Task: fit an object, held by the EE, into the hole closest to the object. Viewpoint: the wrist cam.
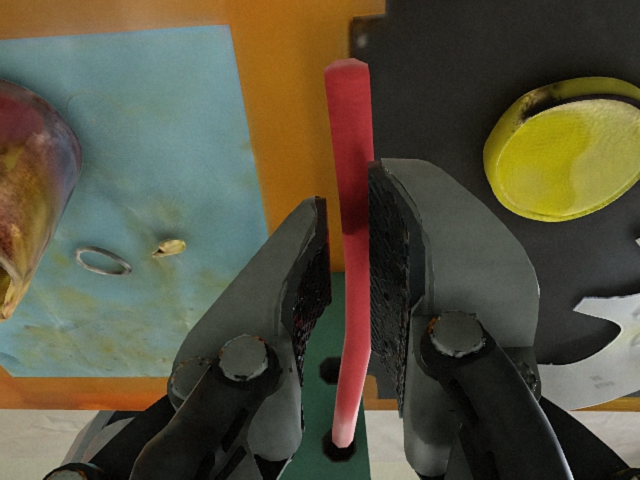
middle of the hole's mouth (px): (338,444)
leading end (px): (342,436)
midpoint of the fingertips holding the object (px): (348,202)
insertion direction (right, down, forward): [0.05, 0.67, 0.74]
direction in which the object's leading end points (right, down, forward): [0.03, 0.67, 0.74]
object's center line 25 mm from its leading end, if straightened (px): (341,410)
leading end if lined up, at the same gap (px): (338,437)
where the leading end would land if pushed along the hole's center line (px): (342,444)
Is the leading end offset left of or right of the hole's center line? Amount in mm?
1.6 mm right
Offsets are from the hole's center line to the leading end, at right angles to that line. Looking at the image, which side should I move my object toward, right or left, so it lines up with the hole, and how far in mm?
Left, 1.6 mm
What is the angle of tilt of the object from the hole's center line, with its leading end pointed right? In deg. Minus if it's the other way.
-1
